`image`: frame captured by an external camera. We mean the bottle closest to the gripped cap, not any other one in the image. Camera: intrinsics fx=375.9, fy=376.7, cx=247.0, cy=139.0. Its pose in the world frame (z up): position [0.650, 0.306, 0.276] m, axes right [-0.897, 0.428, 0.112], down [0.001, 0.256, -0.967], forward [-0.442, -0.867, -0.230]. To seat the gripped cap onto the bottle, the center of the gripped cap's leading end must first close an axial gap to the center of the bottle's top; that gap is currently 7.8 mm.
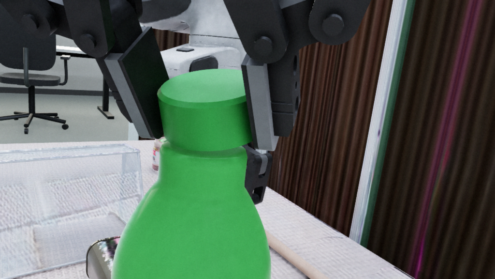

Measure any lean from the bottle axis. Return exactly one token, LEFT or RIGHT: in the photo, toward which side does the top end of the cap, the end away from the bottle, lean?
LEFT

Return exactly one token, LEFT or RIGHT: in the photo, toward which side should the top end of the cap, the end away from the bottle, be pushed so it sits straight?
RIGHT

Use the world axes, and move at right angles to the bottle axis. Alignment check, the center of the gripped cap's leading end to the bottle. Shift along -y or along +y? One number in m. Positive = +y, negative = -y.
0.0017

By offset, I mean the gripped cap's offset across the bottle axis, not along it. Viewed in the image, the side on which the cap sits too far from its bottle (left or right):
Right

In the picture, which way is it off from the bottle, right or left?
right

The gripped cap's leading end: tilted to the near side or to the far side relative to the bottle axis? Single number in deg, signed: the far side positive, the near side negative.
14

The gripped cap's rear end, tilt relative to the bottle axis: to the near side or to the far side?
near side

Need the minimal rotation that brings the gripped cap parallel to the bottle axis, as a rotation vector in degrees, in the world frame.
[9, -14, 0]

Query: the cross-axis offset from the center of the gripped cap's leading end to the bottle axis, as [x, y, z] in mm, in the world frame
[4.2, 1.7, 0.0]

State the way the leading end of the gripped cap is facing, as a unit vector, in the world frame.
[-0.24, -0.15, -0.96]

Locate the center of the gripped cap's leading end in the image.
(215, 126)

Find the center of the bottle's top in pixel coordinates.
(204, 146)

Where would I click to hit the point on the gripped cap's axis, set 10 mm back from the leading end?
(213, 102)

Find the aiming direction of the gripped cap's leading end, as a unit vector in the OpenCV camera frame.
[0.05, 0.89, 0.46]

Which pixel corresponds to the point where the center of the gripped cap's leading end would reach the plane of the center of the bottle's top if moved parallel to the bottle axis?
(213, 145)

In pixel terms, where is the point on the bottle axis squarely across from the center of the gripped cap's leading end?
(206, 127)

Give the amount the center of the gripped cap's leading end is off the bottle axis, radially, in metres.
0.0046
